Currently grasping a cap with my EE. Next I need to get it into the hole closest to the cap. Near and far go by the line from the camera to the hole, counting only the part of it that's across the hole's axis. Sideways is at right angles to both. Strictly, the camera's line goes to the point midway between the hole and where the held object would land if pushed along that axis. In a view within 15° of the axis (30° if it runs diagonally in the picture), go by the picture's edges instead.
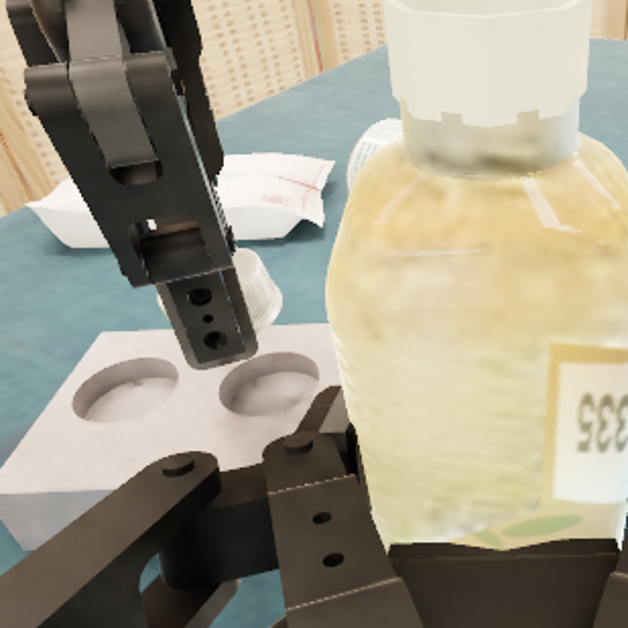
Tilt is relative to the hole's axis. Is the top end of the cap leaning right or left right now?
Left

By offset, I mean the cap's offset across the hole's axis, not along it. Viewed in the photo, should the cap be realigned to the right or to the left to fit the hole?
Right
